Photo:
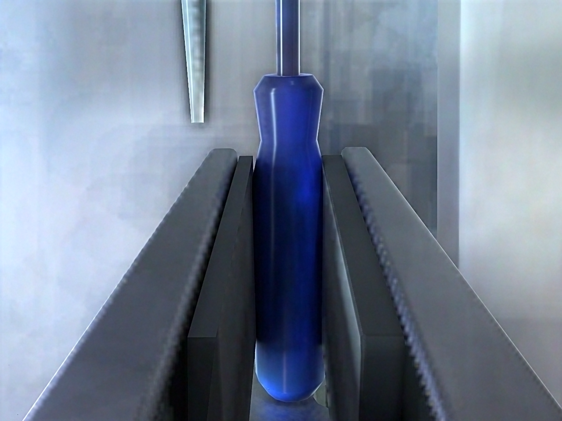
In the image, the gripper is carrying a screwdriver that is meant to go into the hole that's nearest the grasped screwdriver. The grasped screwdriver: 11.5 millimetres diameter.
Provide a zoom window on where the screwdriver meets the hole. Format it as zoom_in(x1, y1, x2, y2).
zoom_in(170, 101, 490, 421)
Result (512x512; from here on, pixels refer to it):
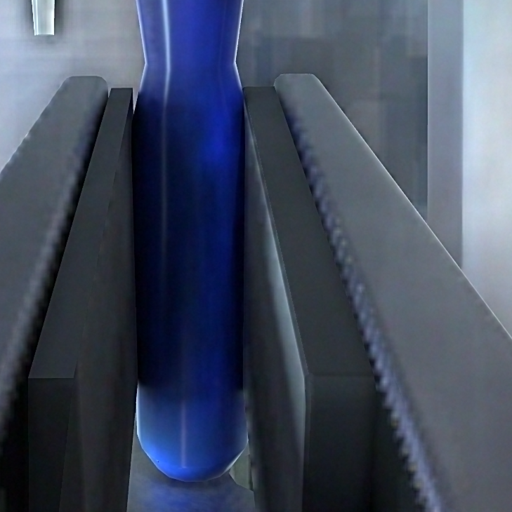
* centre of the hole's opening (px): (291, 472)
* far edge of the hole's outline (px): (287, 449)
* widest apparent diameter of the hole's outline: 125 px
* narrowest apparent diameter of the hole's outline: 47 px
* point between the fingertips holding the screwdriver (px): (191, 223)
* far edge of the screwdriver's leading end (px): (195, 431)
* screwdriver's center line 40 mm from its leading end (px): (191, 74)
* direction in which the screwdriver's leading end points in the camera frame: [0.01, 0.95, 0.31]
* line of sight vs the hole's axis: 68°
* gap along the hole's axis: 1.3 mm
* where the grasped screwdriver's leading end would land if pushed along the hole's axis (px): (194, 471)

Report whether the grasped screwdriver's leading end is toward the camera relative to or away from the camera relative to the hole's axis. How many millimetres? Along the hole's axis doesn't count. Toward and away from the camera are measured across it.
0.0 mm

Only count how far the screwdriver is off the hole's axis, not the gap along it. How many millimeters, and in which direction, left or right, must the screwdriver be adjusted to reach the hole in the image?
9.9 mm, right

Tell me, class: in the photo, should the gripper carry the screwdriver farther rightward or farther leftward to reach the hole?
It should carry it farther rightward.

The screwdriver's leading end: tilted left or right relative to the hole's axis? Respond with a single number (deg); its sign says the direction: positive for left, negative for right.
1

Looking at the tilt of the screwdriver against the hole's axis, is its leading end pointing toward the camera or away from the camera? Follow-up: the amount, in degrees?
away, 13°
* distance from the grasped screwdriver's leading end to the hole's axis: 9.9 mm
